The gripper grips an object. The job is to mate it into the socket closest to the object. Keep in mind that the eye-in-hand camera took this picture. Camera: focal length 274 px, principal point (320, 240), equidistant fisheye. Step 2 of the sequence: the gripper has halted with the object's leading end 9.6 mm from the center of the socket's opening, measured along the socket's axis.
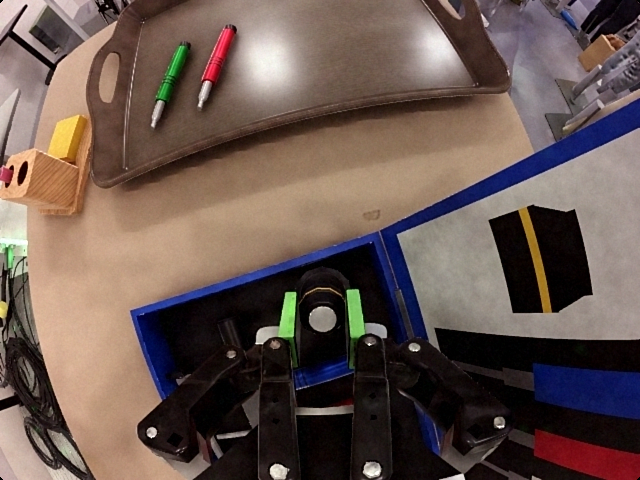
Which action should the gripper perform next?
Swing the object's rear end 12° toward the top of the picture, pivoting on its leading end. Move the object 0.43 cm toward the top of the picture. Then guide it straight in.
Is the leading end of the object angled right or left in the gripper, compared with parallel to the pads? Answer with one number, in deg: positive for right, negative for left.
0
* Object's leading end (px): (322, 304)
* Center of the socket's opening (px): (323, 295)
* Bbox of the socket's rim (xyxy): [299, 272, 346, 318]
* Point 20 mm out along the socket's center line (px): (322, 299)
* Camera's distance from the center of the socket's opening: 18.3 cm
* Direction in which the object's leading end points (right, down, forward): [0.01, -0.11, 0.99]
